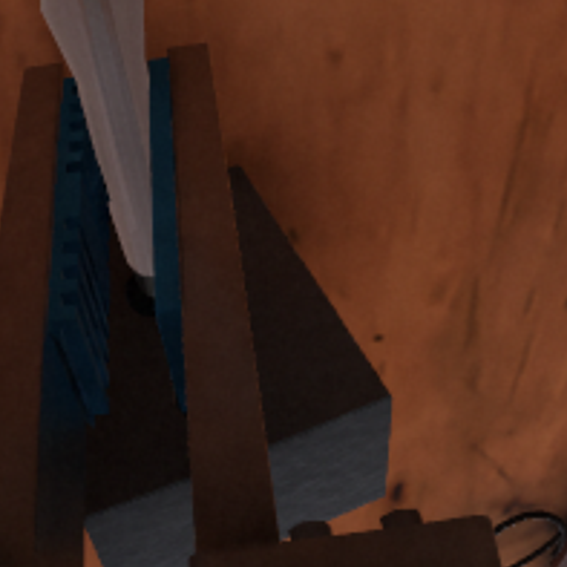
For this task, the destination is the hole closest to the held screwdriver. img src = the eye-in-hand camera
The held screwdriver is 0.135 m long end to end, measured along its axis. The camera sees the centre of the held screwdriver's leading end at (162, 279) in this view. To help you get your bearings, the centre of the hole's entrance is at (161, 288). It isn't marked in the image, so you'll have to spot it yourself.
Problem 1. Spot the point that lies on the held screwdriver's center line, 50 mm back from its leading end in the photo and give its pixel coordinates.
(109, 63)
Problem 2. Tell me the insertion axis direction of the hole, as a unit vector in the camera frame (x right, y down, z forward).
[0.11, 0.71, 0.70]
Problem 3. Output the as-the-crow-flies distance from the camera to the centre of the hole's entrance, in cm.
17.8 cm
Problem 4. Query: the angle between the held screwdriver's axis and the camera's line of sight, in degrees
37°
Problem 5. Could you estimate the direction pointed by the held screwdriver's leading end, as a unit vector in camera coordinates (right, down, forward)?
[0.12, 0.64, 0.76]
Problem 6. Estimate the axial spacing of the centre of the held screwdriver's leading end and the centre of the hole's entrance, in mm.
2.8 mm
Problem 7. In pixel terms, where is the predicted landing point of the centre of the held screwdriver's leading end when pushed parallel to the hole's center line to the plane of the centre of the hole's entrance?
(164, 290)
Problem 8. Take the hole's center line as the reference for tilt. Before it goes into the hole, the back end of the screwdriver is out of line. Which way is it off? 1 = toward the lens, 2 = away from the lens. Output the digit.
1
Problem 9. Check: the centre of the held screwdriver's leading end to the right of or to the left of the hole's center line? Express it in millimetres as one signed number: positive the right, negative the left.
0.6
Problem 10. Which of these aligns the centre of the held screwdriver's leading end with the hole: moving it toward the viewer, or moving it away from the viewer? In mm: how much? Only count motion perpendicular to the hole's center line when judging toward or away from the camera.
Away, 0.5 mm
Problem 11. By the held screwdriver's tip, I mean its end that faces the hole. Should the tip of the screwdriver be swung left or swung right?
It should be swung left.
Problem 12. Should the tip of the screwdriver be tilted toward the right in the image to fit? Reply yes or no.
no
